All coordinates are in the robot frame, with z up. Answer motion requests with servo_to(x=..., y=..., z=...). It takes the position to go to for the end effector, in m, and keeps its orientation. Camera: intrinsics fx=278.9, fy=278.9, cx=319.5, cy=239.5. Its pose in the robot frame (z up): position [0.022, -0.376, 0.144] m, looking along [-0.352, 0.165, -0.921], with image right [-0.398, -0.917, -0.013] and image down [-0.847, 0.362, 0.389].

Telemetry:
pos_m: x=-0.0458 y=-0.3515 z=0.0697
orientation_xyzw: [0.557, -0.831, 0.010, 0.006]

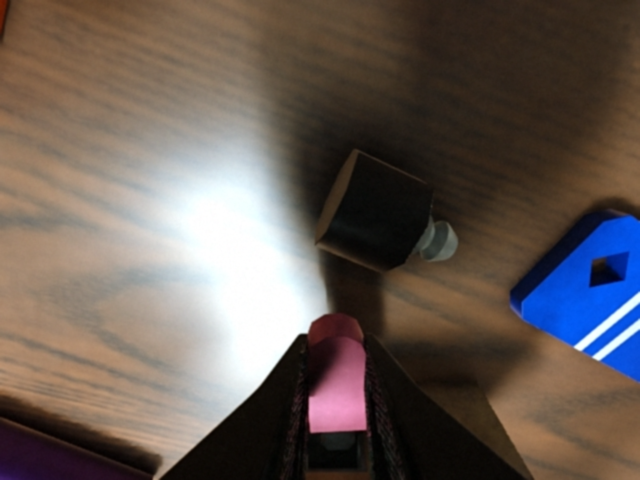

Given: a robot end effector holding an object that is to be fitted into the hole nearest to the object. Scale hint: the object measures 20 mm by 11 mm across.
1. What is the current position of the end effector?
x=-0.0458 y=-0.3515 z=0.0697
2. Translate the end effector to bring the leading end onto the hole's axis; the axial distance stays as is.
servo_to(x=-0.0449, y=-0.3494, z=0.0716)
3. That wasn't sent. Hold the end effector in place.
servo_to(x=-0.0458, y=-0.3515, z=0.0697)
